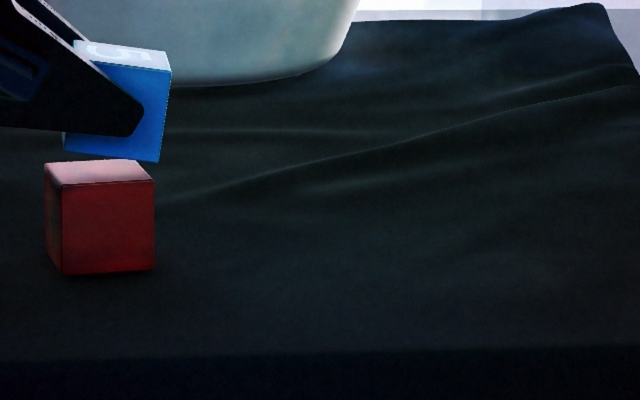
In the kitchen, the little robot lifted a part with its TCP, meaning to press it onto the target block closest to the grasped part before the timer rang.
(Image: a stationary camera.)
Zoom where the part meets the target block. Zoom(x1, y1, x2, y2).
zoom(0, 10, 210, 220)
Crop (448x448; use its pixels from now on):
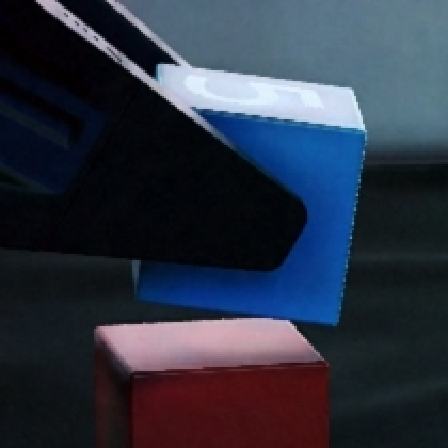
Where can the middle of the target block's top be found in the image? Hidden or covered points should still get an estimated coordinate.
(209, 343)
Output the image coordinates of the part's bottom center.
(232, 290)
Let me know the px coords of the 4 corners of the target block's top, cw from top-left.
(92, 323), (286, 314), (330, 362), (129, 373)
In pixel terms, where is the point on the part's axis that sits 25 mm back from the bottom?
(255, 127)
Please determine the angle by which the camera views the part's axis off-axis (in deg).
76°
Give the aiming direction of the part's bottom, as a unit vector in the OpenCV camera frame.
[-0.16, 0.95, 0.25]
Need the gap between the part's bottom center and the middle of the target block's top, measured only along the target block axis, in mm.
9.0 mm
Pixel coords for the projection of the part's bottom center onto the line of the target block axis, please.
(209, 284)
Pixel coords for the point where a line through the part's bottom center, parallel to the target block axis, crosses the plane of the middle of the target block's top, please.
(232, 348)
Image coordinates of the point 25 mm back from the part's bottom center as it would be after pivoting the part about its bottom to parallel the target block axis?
(232, 125)
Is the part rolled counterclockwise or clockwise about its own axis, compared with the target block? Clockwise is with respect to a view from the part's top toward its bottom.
clockwise
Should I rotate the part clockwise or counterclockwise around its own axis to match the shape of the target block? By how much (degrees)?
counterclockwise, 9°
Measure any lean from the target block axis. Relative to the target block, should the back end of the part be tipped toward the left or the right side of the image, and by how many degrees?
Toward the left side, 8 degrees
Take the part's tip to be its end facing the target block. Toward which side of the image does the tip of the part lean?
Left
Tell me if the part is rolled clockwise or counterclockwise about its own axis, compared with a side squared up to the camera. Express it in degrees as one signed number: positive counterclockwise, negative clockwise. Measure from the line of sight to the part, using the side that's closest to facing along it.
4
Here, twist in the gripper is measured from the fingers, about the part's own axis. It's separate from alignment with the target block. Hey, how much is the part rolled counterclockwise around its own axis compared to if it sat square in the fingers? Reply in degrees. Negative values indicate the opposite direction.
-2
